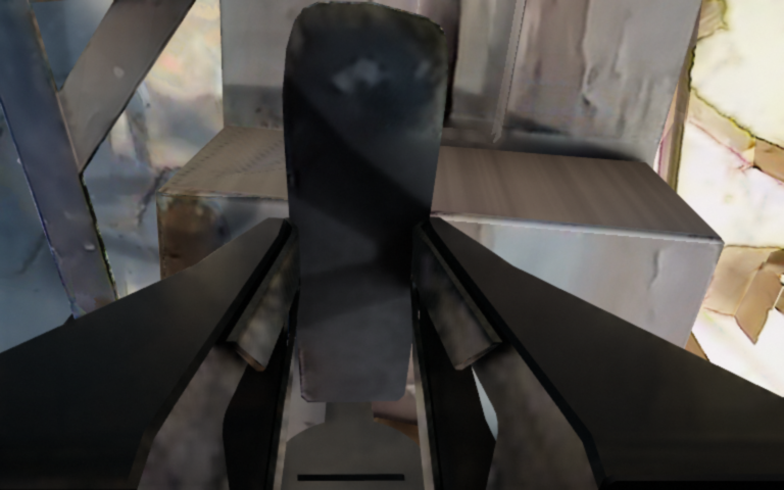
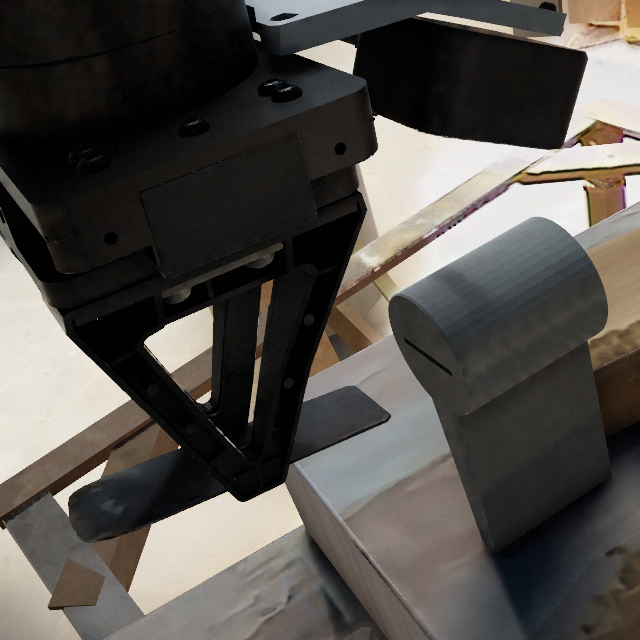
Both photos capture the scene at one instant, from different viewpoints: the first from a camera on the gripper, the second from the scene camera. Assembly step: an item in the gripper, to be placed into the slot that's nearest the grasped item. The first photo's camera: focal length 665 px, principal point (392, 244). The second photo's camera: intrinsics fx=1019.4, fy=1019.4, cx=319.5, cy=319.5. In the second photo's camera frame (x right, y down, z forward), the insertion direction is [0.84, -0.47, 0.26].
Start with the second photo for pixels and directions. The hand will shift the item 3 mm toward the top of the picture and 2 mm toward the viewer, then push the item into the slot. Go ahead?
No. Swing the item's tail end 8° toward the bottom of the picture and 6° away from the viewer, pivoting on its leading end. Then make that move, and guide it straight in.
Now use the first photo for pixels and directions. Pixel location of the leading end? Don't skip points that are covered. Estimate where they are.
(352, 400)
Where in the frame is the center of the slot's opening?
(351, 477)
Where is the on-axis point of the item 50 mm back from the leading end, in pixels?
(359, 213)
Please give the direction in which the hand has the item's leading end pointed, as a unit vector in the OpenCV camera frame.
[-0.06, 0.79, 0.62]
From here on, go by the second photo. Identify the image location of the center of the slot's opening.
(427, 356)
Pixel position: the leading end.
(373, 400)
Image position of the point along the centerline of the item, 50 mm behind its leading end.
(204, 468)
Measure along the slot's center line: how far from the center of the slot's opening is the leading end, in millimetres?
19 mm
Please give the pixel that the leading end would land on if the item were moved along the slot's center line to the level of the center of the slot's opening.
(430, 366)
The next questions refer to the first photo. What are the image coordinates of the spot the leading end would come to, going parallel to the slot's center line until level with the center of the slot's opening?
(350, 465)
